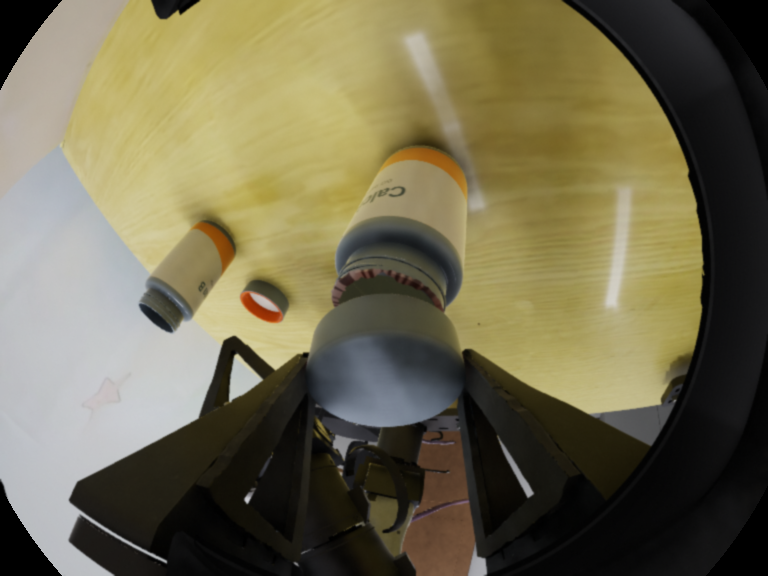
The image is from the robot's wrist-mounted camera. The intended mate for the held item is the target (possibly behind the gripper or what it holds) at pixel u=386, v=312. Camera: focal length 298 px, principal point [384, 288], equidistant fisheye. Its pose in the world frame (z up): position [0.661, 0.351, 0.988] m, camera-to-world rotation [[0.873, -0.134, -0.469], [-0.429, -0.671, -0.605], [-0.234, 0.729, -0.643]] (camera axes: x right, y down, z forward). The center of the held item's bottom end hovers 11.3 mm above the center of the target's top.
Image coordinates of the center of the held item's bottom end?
[385, 352]
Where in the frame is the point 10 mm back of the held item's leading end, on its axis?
[385, 375]
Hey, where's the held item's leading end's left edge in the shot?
[312, 341]
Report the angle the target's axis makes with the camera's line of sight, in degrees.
54
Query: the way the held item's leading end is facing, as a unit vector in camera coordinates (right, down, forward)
[0.00, -0.58, 0.82]
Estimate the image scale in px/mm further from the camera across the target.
1.7
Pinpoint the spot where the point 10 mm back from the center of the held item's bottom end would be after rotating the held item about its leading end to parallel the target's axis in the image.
[378, 377]
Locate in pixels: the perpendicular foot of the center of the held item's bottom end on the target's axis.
[378, 339]
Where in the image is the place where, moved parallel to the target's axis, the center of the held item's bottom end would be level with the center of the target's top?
[392, 326]
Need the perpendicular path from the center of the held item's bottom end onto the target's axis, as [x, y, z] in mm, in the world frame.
[1.2, 7.8, 0.0]
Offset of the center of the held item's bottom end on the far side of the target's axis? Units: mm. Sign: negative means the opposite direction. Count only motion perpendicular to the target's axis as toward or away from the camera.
7.1
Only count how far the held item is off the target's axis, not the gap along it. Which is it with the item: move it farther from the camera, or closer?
Move it closer to the camera, 7.1 mm.
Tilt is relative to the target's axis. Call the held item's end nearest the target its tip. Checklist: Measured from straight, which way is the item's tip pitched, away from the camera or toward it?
The tip is pitched 16° away from the camera.
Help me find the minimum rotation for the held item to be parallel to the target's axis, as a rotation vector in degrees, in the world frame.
[6, -18, 0]
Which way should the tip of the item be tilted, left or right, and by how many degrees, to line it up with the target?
Right, 11 degrees
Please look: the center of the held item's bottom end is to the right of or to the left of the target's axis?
right
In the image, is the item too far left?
No
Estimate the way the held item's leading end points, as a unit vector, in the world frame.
[-0.31, -0.11, -0.94]
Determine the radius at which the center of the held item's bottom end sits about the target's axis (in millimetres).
7.9
